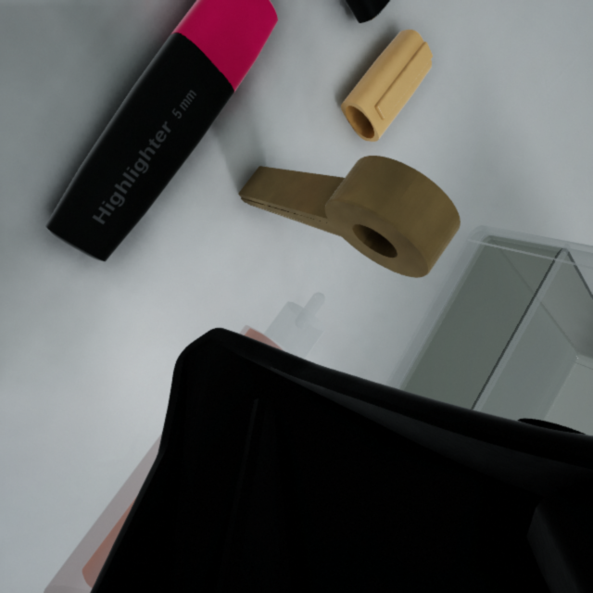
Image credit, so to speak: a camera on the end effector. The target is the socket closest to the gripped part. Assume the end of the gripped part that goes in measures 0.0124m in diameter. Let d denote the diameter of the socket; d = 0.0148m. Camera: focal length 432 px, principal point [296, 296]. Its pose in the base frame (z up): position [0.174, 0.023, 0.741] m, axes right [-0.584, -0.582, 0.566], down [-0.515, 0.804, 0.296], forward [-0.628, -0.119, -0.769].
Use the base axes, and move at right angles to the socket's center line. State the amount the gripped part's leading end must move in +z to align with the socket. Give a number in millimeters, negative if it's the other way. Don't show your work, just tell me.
-0.4
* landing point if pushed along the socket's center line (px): [367, 231]
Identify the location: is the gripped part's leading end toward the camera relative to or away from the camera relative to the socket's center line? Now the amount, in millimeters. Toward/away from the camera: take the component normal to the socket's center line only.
toward, 3.6 mm
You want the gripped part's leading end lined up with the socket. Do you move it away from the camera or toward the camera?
away
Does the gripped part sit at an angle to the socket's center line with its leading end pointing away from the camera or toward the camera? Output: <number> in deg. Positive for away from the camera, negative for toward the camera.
8
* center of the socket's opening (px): [374, 241]
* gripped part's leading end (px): [322, 293]
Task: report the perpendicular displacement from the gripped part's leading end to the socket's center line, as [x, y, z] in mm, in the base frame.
[-4.9, 0.0, -0.4]
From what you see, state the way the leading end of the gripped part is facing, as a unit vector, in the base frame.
[-0.10, -0.99, -0.10]
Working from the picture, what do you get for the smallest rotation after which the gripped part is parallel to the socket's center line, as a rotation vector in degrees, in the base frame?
[-6, 0, 6]
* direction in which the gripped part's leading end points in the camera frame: [0.58, -0.77, 0.26]
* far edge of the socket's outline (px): [369, 247]
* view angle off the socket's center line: 71°
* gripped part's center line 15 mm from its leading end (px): [289, 338]
